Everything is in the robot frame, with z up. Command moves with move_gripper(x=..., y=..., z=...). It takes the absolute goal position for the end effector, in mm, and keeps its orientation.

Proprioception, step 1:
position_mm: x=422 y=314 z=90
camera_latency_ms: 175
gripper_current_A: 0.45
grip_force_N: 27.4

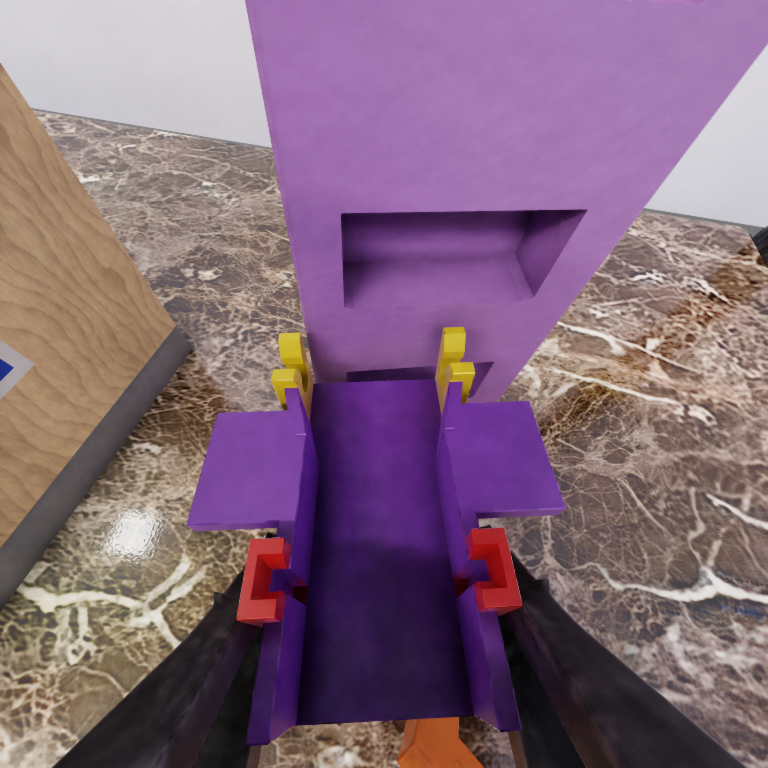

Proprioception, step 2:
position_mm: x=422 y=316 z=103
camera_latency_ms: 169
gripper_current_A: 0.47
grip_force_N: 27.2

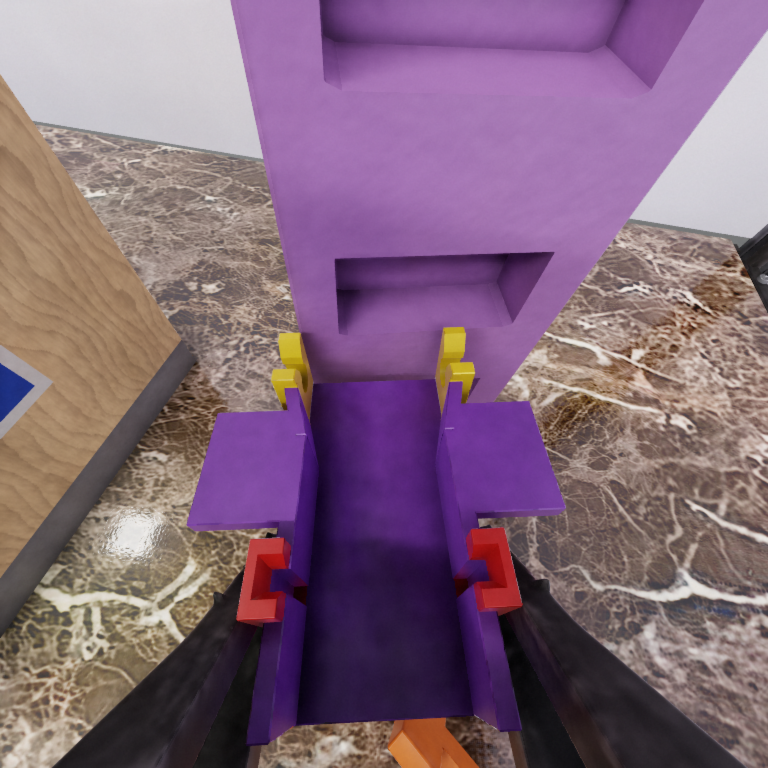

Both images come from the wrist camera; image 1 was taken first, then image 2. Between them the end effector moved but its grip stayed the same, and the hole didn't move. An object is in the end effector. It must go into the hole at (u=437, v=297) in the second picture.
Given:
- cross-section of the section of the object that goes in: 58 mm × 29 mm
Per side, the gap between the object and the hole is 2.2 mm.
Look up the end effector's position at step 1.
x=422 y=314 z=90

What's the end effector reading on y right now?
316 mm

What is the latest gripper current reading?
0.47 A
